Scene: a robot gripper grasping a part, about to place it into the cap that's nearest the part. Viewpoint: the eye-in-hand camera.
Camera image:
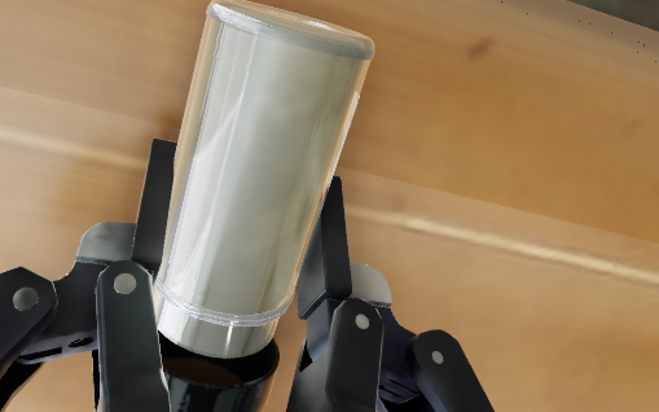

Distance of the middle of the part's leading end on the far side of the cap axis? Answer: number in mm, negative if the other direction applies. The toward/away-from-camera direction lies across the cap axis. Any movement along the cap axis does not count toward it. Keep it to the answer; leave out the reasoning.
0.3
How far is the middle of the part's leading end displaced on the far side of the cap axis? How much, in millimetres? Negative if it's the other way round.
0.3
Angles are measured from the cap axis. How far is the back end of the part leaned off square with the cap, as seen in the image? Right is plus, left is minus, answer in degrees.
2°
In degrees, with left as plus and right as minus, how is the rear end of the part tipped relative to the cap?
-2°
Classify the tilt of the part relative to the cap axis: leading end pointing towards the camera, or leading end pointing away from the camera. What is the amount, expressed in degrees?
away, 8°
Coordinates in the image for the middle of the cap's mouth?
[208, 337]
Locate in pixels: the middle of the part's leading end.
[212, 309]
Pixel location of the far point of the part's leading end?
[221, 274]
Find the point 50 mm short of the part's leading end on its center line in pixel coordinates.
[254, 158]
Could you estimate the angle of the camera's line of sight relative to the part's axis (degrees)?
54°
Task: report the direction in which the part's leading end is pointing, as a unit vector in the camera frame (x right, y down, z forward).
[-0.25, 0.92, 0.30]
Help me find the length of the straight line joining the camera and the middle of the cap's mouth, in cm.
16.7 cm
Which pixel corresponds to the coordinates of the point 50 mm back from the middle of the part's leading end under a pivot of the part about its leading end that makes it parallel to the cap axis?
[250, 151]
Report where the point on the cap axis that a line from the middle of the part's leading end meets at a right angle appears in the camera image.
[215, 310]
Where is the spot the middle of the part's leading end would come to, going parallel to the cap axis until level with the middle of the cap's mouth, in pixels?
[205, 336]
